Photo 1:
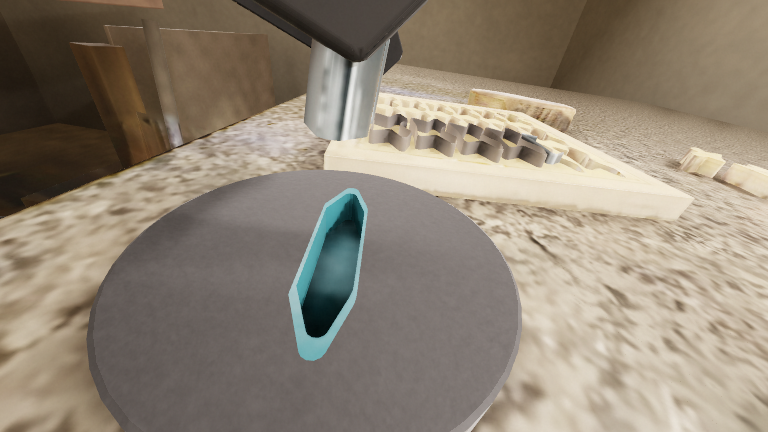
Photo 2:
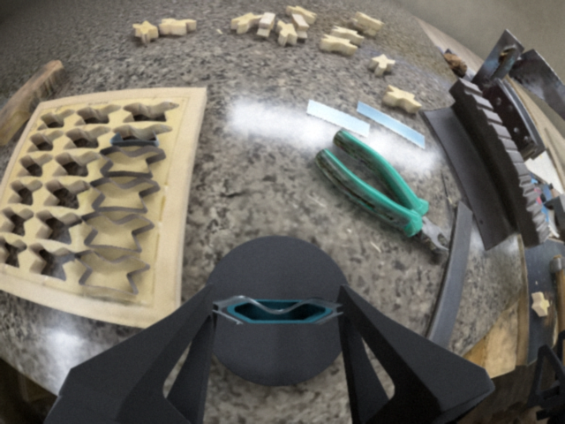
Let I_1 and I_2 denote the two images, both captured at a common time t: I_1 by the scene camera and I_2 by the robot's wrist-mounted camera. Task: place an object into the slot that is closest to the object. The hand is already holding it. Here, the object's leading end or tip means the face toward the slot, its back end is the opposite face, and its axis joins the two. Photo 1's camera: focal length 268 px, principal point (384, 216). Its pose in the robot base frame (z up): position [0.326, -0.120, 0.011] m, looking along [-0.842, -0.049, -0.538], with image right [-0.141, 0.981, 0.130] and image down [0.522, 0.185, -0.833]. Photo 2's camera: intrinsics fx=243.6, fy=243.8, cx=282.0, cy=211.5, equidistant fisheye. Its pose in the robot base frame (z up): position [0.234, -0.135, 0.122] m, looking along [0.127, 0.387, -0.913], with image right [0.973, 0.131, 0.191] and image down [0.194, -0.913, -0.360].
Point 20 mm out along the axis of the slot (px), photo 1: (339, 181)
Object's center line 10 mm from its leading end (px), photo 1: (353, 80)

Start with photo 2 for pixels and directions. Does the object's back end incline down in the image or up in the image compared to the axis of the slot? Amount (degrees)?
Up, 5.3°
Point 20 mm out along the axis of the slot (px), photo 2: (287, 312)
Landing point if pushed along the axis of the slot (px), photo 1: (341, 225)
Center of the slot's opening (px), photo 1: (337, 242)
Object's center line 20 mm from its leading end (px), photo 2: (277, 311)
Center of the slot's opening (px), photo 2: (281, 311)
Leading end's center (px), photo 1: (347, 122)
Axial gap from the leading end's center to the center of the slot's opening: 33 mm
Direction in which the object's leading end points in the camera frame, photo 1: [-0.22, 0.89, 0.39]

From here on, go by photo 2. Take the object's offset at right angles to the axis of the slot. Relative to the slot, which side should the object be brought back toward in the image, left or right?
Right
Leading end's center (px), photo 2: (277, 313)
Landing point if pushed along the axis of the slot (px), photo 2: (268, 311)

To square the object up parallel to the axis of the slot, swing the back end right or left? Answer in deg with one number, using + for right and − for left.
9.2

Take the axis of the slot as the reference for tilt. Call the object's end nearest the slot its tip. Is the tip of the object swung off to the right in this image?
Yes.

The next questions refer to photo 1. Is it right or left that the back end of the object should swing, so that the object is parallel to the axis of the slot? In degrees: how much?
Left, 6.4°

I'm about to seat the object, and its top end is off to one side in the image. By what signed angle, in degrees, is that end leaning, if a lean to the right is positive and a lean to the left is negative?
6.4°
